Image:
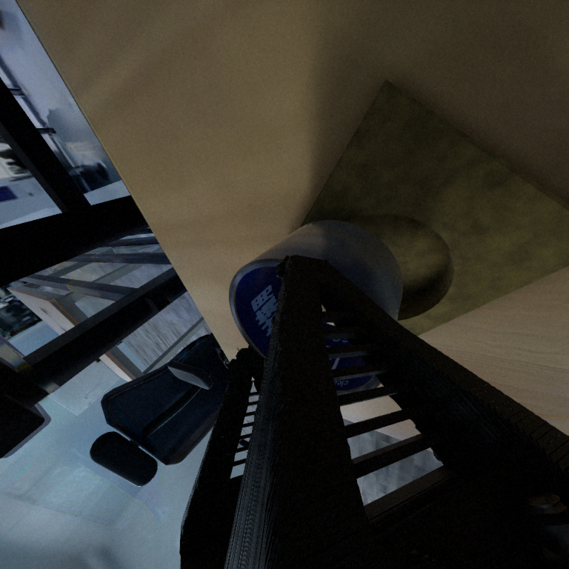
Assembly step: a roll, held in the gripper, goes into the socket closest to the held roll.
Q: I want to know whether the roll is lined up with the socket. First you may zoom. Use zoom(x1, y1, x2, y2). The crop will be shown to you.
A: zoom(170, 40, 520, 390)
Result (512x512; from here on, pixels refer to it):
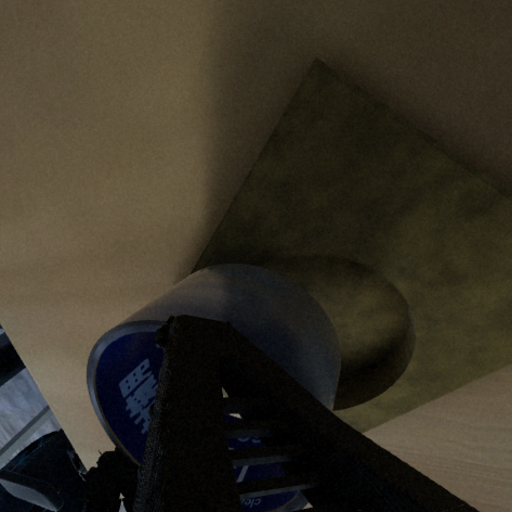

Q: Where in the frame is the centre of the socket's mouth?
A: [300, 344]

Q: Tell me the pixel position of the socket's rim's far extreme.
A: [273, 404]

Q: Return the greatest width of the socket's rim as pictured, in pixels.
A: 202 px

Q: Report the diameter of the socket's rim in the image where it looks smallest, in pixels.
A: 157 px

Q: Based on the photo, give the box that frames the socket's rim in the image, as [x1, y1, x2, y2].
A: [214, 254, 415, 411]

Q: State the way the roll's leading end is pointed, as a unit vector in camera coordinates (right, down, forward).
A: [0.51, -0.51, 0.70]

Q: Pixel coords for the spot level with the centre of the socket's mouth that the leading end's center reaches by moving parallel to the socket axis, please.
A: [246, 334]

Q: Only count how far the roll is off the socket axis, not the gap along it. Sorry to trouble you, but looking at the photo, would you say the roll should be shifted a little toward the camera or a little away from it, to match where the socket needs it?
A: toward

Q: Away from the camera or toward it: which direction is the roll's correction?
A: Toward the camera.

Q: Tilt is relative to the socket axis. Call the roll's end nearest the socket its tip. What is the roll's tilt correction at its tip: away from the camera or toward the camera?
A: The tip needs 2° toward the camera.

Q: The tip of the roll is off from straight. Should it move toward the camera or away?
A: toward

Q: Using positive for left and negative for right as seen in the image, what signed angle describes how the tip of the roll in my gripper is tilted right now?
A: -5°

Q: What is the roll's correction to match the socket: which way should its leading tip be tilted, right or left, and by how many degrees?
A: Left, 5 degrees
